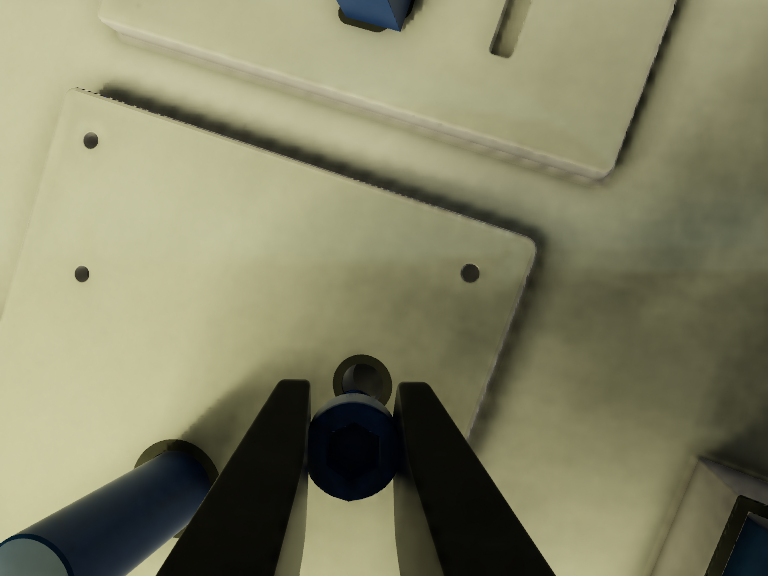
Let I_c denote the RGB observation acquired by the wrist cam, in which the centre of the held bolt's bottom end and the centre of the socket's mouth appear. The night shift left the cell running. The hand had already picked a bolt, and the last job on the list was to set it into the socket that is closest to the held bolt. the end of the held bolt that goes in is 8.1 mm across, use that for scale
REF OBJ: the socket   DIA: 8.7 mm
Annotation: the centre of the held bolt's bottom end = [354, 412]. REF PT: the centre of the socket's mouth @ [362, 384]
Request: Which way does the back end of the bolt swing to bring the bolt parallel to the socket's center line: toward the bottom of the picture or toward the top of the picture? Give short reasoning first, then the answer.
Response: Leading end at [354, 412]
20 mm back along its center line: [353, 437]
If it were straight, that would be at [320, 446]
The difference has a component of 9.8 px toward the top of the picture
At about 6.93 px/mm, that's 9.8 / 6.93 = 1.4 mm
Its back end leans asin(1.4 / 20) = 4° that way, so its leading end points toward the bottom of the picture
Answer: Down
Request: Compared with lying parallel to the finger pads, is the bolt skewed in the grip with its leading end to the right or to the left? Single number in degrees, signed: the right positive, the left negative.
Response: 3
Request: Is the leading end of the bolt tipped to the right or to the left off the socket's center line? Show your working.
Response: Leading end at [354, 412]
20 mm back along its center line: [353, 437]
If it were straight, that would be at [320, 446]
The difference has a component of 31.8 px to the right
At about 6.75 px/mm, that's 31.8 / 6.75 = 4.7 mm
Its back end leans asin(4.7 / 20) = 14° that way, so its leading end points to the left
Answer: Left
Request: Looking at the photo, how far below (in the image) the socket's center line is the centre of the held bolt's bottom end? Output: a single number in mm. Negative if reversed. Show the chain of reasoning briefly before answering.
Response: Leading end at [354, 412], socket at [362, 384]
Gap along the axis ≈ 15.8 mm
Pushed straight in, it lands at [372, 393]
Its miss has a component of 8.0 px toward the bottom of the picture
Scale that way ≈ 4.82 px/mm
Offset = 8.0 / 4.82 = 1.7 mm
Answer: 1.7
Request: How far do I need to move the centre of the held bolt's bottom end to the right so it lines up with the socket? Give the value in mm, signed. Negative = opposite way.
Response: -2.3
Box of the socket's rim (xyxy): [341, 363, 382, 406]
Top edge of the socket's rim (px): [362, 363]
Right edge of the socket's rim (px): [383, 385]
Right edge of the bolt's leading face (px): [377, 412]
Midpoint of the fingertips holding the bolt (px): [343, 403]
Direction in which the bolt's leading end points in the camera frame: [-0.05, 0.04, 1.00]
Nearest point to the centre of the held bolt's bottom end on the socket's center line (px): [341, 402]
